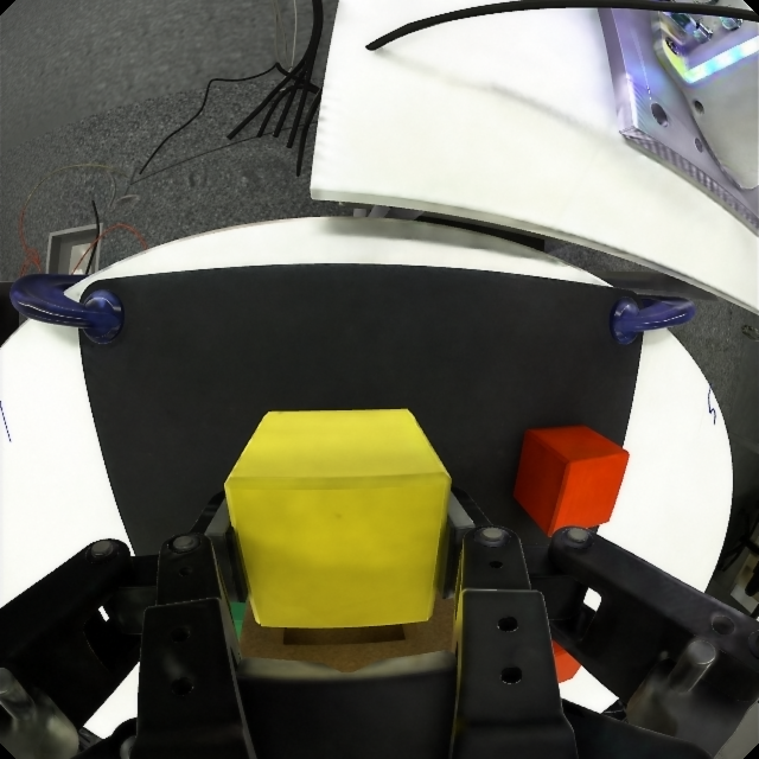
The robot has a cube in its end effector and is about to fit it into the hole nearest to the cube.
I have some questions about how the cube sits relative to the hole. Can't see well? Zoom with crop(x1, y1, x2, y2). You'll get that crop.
crop(160, 339, 580, 759)
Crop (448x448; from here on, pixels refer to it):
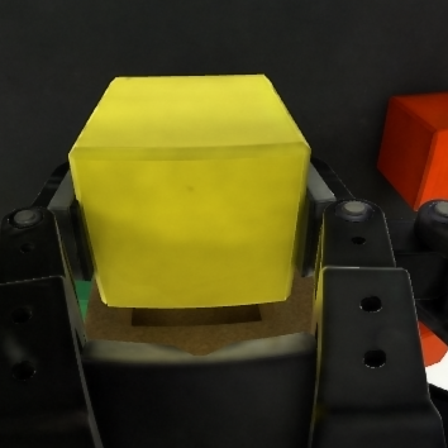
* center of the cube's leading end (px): (194, 250)
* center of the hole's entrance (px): (193, 270)
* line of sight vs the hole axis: 42.3°
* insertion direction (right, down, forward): [-0.03, 0.97, 0.24]
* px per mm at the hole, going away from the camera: 1.9
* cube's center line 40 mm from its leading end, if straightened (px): (190, 139)
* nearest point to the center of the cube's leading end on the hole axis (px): (190, 221)
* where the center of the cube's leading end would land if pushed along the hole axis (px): (196, 298)

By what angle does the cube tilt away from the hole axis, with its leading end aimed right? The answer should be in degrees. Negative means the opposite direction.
0.9

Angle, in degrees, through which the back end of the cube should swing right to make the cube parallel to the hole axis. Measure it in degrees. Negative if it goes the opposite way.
0.9

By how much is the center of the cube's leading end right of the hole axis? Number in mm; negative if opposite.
1

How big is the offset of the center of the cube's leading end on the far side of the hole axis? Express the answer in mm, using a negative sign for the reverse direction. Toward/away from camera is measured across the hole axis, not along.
-14

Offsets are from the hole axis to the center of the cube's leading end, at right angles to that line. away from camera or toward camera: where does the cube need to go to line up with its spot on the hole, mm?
away from camera, 14 mm

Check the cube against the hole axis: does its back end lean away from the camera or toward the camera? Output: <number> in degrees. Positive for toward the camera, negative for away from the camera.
-1.2

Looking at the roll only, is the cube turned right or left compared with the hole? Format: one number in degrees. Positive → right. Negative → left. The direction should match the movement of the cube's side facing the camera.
-1.1

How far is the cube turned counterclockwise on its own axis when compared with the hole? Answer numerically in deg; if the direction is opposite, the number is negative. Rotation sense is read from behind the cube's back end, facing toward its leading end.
-1.1
